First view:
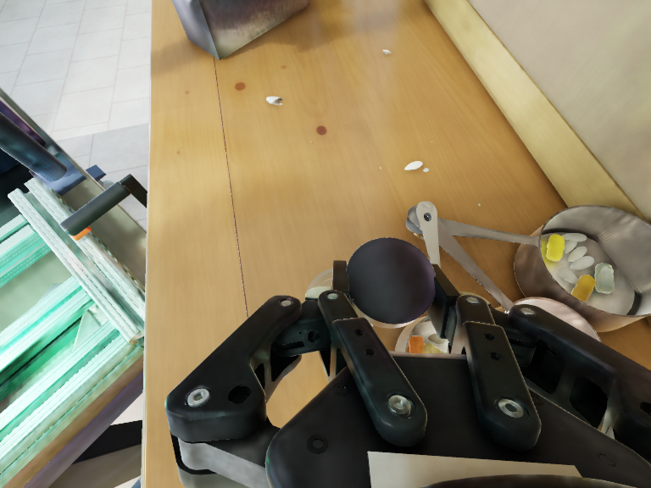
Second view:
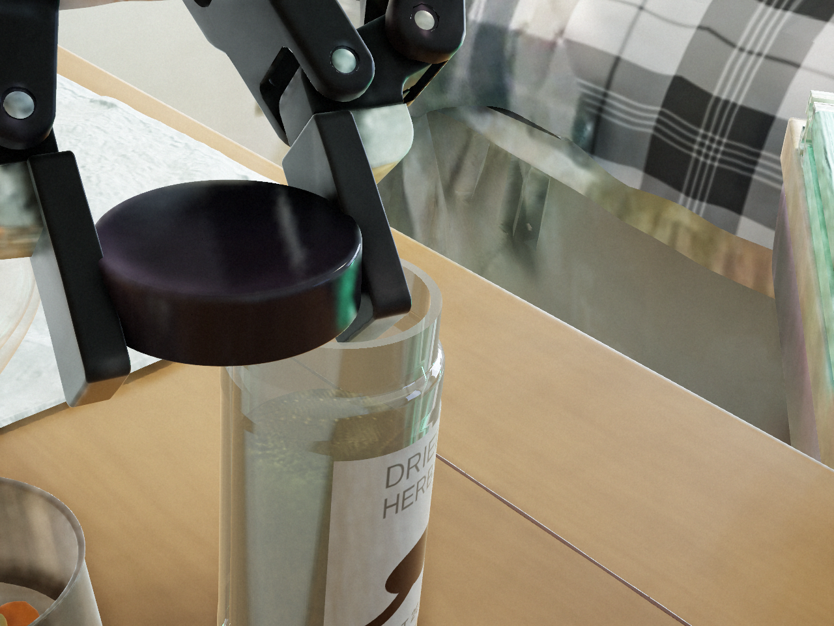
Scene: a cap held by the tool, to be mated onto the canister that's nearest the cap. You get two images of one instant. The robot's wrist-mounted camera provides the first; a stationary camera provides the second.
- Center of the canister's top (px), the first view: (340, 300)
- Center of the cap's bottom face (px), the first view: (386, 284)
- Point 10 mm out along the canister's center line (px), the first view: (340, 295)
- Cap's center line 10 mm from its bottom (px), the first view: (390, 278)
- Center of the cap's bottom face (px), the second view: (228, 297)
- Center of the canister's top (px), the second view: (336, 293)
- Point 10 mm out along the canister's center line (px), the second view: (339, 244)
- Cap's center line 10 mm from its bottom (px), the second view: (227, 244)
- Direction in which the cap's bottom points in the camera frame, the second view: [-0.05, 0.87, 0.49]
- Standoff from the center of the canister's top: 7.3 mm
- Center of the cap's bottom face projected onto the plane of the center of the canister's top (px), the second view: (228, 335)
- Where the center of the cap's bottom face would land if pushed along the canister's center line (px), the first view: (384, 289)
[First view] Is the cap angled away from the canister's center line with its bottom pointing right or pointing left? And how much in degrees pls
2° left
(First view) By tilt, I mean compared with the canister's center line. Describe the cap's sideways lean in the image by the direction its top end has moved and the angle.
Right, 2°
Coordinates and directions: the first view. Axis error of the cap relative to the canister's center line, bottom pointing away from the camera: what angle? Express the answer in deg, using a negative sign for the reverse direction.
1
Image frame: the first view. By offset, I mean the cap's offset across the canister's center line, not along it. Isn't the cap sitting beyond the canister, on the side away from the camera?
Yes
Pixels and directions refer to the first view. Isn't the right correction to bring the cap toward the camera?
Yes
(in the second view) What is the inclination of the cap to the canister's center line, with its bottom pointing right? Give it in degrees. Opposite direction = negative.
2
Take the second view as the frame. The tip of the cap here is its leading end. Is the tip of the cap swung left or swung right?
It's swung right.
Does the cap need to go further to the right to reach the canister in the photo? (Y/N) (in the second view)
Y
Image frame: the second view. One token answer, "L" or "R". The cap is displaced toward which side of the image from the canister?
L
